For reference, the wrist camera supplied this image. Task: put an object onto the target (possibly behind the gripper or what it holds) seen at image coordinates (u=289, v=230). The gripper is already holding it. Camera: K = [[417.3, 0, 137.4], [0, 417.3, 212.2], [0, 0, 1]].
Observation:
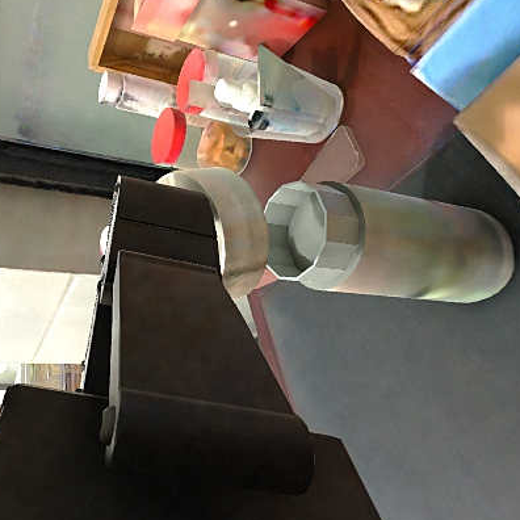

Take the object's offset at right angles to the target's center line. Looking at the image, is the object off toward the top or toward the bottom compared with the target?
It's off toward the bottom of the image.
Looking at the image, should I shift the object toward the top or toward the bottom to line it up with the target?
Shift it toward the top of the image.
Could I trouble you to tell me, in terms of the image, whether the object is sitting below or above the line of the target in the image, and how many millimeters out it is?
Below, 6.5 mm
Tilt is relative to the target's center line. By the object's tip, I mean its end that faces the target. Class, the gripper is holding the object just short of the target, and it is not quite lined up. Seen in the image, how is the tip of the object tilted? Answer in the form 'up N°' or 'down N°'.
up 13°
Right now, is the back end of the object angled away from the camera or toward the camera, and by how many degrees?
Toward the camera, 13 degrees
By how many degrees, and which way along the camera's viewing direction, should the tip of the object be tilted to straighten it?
13° toward the camera
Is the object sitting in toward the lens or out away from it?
in
